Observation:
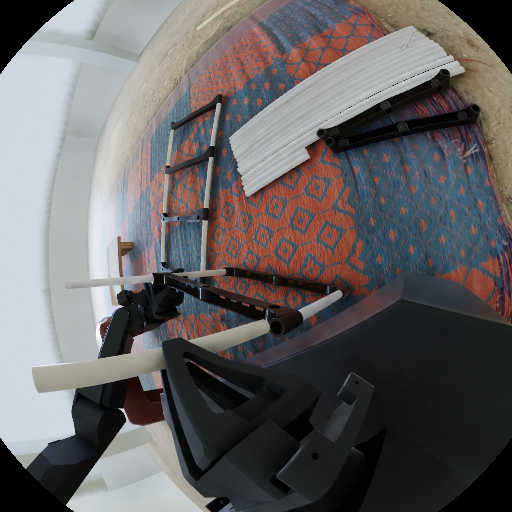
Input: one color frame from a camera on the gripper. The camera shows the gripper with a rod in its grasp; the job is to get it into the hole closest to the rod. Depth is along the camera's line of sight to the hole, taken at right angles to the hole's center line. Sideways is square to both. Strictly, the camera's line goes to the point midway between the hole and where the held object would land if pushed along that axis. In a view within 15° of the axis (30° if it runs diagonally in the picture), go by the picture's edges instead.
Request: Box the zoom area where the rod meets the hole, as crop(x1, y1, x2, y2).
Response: crop(210, 270, 310, 370)
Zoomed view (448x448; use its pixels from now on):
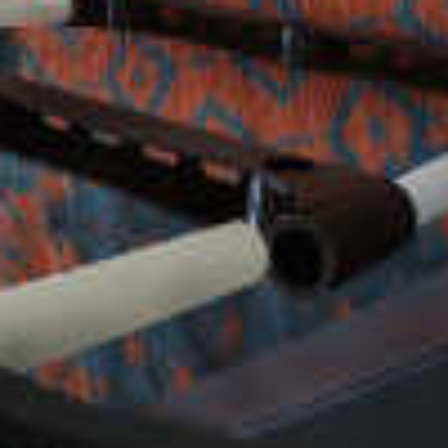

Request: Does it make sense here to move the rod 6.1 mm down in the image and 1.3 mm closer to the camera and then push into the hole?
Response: No. Tilt the rod's back end 3° farther from the camera, pivoting on its leading end. Then make that move, and slide it straight in.

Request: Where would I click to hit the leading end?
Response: [240, 252]

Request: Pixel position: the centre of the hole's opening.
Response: [298, 258]

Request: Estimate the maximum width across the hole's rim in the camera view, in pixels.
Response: 63 px

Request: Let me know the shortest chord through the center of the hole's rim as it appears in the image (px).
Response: 49 px

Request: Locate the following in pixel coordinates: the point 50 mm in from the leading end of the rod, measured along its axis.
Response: [56, 316]

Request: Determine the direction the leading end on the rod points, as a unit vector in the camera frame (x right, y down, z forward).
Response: [0.63, 0.03, 0.78]

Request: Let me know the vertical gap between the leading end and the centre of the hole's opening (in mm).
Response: 14.0 mm

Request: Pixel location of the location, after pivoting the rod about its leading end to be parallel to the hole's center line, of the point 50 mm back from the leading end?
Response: [51, 328]

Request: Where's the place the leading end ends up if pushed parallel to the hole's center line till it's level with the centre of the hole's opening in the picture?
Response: [282, 235]

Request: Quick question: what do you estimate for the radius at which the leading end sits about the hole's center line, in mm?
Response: 6.2 mm
